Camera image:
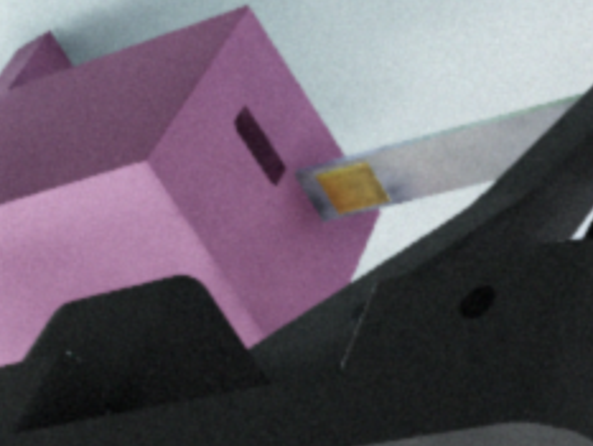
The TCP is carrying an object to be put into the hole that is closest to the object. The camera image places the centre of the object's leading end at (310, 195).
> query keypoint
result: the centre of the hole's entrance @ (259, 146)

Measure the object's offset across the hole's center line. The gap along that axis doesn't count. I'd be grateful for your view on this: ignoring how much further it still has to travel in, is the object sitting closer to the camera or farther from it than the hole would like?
farther

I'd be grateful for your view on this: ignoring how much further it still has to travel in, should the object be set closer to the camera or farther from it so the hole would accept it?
closer

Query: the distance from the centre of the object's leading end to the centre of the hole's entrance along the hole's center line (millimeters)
0

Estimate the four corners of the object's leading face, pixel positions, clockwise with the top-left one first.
(297, 169), (326, 216), (323, 222), (294, 174)

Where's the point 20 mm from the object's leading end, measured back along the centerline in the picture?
(419, 167)

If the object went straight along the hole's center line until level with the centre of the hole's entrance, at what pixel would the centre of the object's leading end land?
(308, 196)

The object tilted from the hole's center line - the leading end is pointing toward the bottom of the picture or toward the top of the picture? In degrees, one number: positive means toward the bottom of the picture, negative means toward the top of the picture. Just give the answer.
-1

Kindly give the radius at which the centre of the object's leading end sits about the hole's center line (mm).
12
